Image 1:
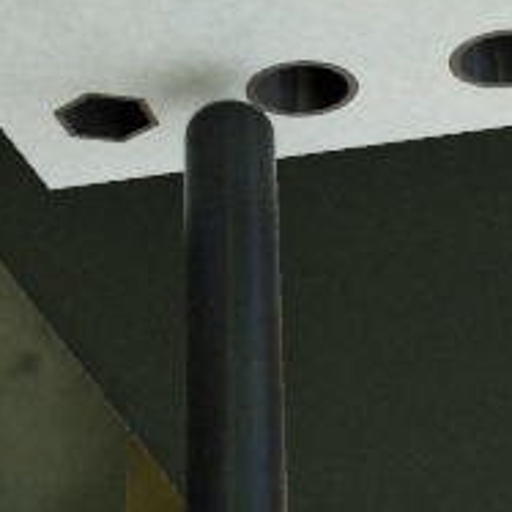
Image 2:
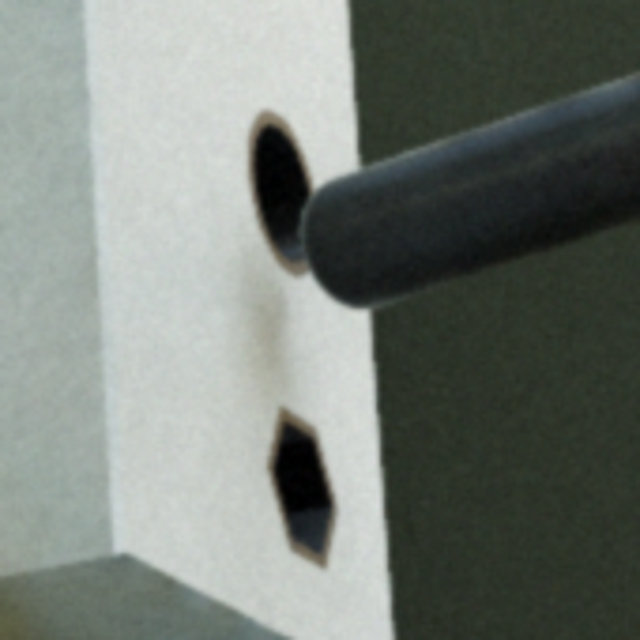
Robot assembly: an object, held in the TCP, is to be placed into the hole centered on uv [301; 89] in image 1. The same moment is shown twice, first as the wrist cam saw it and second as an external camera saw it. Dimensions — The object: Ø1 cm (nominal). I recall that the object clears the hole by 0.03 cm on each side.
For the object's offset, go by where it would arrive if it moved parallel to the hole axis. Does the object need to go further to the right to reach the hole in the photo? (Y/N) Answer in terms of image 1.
Y

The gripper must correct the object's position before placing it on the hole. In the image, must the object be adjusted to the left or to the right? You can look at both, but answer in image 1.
To the right

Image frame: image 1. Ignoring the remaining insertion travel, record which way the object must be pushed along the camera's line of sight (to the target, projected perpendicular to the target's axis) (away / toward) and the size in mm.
Away, 3.0 mm

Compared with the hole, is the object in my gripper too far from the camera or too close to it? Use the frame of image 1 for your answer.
It's too close to the camera.

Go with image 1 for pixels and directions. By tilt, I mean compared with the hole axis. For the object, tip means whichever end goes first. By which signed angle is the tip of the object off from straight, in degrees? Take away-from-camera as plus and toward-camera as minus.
+10°
